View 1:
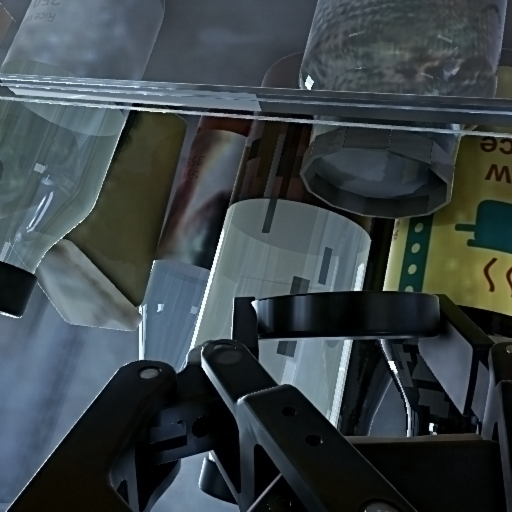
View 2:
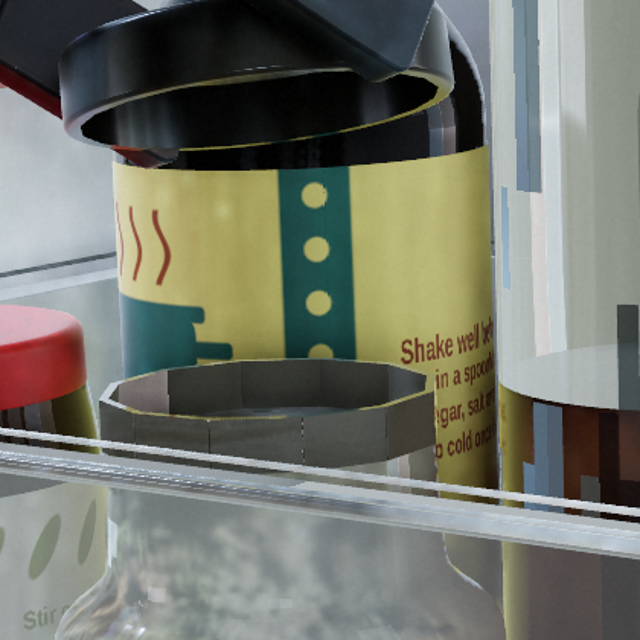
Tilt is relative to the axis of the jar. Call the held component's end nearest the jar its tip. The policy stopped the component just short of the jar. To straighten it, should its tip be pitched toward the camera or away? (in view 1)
Its tip should be pitched away from the camera.
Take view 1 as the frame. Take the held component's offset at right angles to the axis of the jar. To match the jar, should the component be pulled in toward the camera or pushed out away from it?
Pushed out
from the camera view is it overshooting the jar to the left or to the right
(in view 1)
to the left
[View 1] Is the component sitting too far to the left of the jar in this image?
Yes
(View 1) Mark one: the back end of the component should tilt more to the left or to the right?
left
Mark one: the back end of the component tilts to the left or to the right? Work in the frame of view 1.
right
